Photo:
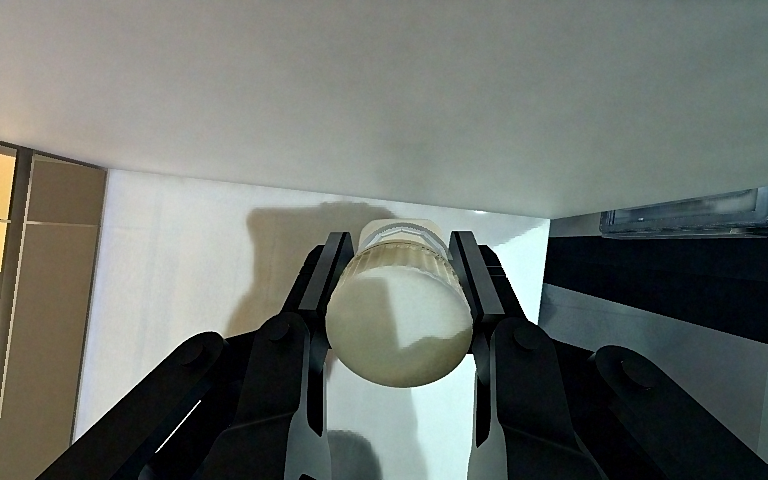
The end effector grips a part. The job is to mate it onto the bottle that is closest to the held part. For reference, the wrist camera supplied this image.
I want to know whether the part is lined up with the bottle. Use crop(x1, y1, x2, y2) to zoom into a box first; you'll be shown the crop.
crop(270, 190, 470, 390)
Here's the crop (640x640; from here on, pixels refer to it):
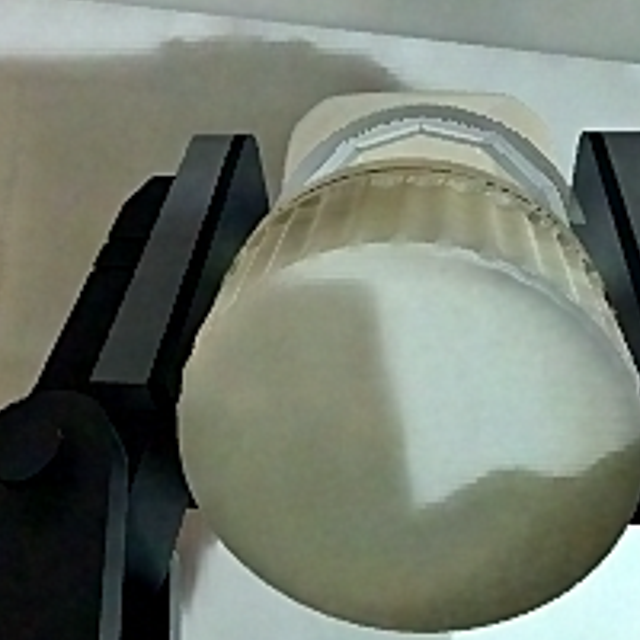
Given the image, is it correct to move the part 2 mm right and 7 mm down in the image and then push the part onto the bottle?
No. That move goes the wrong way. Swing the part's rear end 18 deg up in the image, pivoting on its leading end. Shift the part 2 mm right and 7 mm up in the image. Then push it straight on.
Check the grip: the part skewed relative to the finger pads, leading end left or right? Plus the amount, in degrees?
0 deg
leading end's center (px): (412, 338)
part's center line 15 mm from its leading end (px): (408, 428)
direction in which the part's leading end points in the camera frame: [0.09, -0.30, 0.95]
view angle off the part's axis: 31 deg
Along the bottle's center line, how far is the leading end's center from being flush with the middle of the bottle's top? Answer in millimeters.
Unclear from nearly end-on: probably 3 to 14 mm. A look from the side would settle it.
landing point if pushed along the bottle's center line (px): (412, 323)
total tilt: 18 deg
